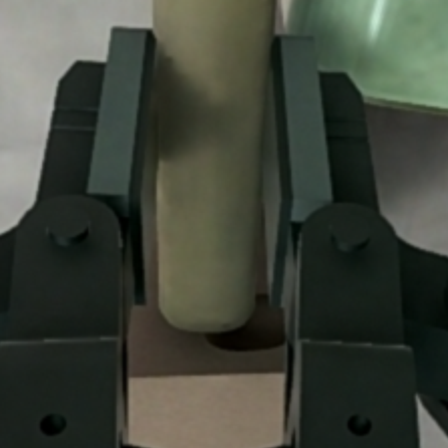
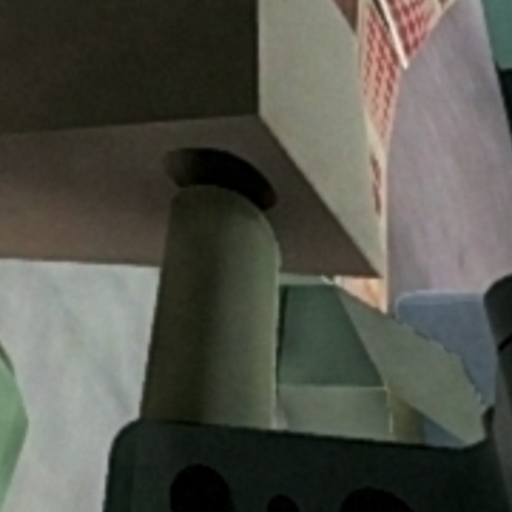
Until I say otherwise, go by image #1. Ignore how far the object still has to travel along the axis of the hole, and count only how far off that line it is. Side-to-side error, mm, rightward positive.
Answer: -8.1 mm
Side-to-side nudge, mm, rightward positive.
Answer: 8.1 mm
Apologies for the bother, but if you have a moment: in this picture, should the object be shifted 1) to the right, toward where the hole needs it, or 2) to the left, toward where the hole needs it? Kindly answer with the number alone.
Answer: 1
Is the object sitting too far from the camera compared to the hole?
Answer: Yes
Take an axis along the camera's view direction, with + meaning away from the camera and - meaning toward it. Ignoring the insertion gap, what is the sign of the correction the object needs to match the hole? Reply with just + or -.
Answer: -
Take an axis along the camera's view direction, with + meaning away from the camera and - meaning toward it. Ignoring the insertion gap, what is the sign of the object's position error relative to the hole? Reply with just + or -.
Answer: +
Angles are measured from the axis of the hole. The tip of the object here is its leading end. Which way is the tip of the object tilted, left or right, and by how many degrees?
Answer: Left, 7 degrees
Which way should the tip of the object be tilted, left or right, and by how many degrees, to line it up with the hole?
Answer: Right, 7 degrees
